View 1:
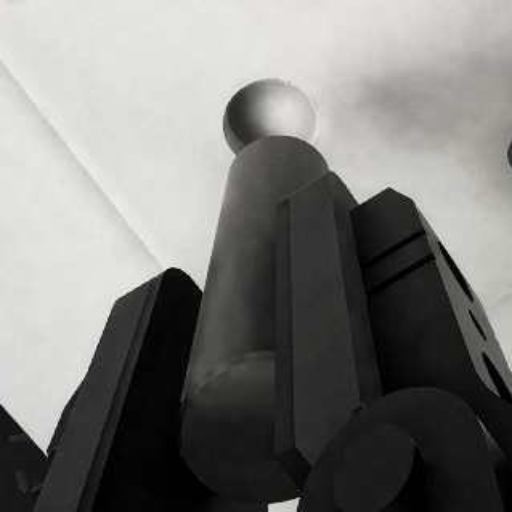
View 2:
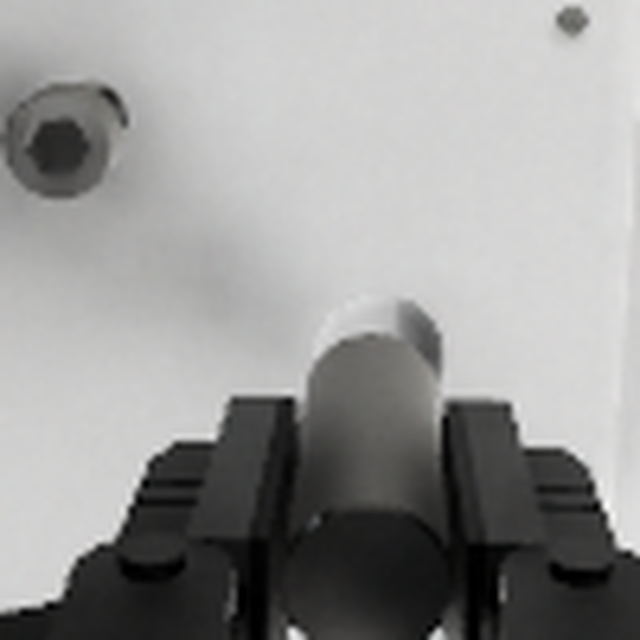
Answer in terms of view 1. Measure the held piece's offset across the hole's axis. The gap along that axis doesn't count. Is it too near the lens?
No

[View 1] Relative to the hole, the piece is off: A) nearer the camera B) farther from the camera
B

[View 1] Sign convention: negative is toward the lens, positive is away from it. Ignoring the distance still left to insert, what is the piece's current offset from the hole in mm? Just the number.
1.6

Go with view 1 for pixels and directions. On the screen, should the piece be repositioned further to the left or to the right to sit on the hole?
It should be repositioned further to the left.
